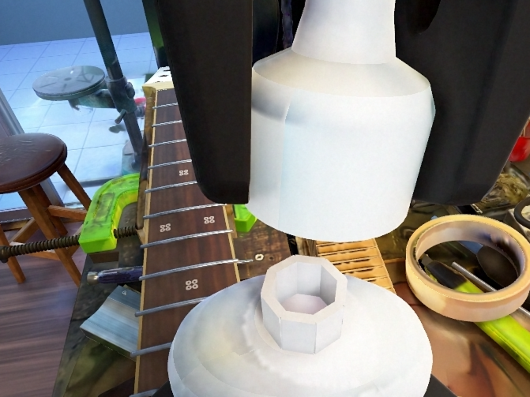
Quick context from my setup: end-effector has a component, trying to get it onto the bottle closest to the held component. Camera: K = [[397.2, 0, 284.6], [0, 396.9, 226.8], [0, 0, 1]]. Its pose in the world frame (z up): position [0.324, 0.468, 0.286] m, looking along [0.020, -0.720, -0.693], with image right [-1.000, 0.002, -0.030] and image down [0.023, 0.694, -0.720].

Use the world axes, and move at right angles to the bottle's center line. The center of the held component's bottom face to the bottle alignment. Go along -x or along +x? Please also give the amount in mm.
+x, 1.7 mm
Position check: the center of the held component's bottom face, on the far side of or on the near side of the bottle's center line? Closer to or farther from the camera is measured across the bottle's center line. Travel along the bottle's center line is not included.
near side
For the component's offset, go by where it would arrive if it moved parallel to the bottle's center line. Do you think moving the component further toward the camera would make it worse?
Yes
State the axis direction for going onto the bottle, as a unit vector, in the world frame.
[0.00, 0.00, -1.00]
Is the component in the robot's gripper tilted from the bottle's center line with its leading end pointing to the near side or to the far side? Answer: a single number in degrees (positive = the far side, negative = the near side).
-10
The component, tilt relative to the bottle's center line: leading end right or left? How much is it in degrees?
left, 5 degrees
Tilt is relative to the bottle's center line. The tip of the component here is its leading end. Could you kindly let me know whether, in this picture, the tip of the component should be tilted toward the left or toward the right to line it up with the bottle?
The tip should be tilted toward the right.
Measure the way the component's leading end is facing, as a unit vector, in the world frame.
[0.10, 0.17, -0.98]
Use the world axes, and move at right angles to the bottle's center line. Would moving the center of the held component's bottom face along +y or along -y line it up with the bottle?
-y
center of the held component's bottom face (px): x=323, y=193
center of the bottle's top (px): x=304, y=286
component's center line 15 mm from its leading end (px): x=346, y=24
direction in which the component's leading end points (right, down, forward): [-0.07, 0.83, 0.56]
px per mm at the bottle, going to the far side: 5.7
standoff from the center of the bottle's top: 19.6 mm
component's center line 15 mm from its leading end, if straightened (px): x=331, y=32
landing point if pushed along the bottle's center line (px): x=318, y=307
